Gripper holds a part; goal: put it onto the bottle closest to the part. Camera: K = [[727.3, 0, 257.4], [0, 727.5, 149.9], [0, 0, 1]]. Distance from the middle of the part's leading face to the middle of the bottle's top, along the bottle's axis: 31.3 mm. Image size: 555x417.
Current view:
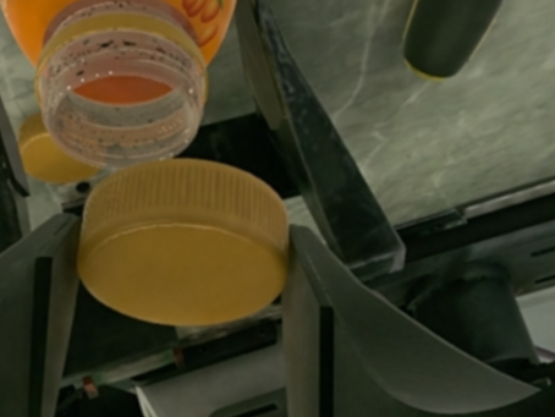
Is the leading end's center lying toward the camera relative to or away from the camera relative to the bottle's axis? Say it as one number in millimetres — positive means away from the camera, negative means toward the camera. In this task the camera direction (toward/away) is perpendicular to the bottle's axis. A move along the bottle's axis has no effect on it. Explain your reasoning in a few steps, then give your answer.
Leading end at (187, 222), bottle at (124, 124)
Gap along the axis ≈ 31.3 mm
Pushed straight on, it lands at (176, 107)
Its miss has a component of 14.5 px toward the camera
Scale that way ≈ 2.94 px/mm
Offset = 14.5 / 2.94 = 4.9 mm
Final answer: -4.9

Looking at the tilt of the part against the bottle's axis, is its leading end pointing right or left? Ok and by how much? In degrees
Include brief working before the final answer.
Leading end at (187, 222)
10 mm back along its center line: (184, 266)
If it were straight, that would be at (191, 266)
The difference has a component of 7.2 px left
At about 5.28 px/mm, that's 7.2 / 5.28 = 1.4 mm
Its rear end leans asin(1.4 / 10) = 8° that way, so its leading end points right
Final answer: right, 8 degrees

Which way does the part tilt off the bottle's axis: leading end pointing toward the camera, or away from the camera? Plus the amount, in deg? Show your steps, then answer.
If it were straight, the part would be seen about 57° from end-on
It's seen about 55° from end-on
Its rear end leans 57 - 55 = 2° toward the camera, so its leading end points away from the camera
Final answer: away, 2 degrees

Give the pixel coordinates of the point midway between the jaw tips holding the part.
(187, 216)

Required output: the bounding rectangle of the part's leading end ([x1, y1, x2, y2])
[84, 158, 288, 275]

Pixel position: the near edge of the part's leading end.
(187, 158)

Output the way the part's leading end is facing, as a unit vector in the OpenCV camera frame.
[0.00, -0.76, 0.65]

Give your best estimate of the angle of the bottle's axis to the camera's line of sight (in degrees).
49 degrees
